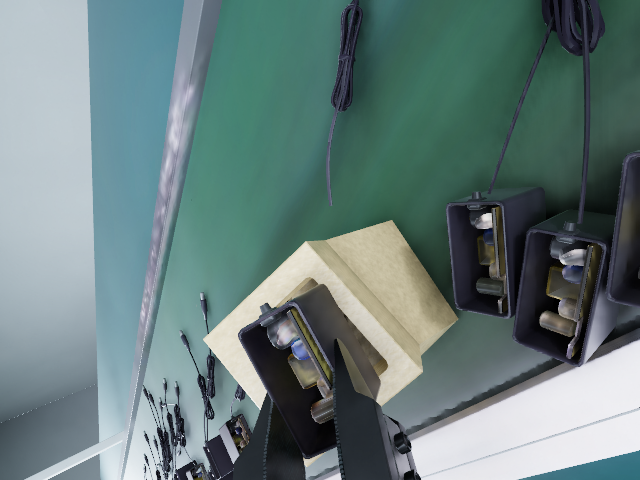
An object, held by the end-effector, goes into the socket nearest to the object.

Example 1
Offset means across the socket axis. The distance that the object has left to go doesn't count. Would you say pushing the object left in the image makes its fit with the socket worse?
No

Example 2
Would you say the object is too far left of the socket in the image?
No

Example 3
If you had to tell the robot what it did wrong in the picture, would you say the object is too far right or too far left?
I'd say it's too far right.

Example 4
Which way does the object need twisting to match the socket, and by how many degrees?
Counterclockwise, 12°

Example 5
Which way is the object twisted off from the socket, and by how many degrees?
Clockwise, 12°

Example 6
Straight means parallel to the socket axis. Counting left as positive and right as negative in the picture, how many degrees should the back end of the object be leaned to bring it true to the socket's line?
-3°

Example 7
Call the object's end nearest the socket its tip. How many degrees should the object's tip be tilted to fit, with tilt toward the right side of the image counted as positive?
-3°

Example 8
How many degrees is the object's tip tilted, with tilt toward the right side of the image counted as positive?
3°

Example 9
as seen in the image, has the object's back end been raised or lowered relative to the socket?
it's been lowered.

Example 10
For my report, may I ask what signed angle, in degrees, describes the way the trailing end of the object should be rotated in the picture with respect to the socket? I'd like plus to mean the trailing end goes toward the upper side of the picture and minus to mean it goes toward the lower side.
+2°

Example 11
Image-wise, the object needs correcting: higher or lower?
Higher
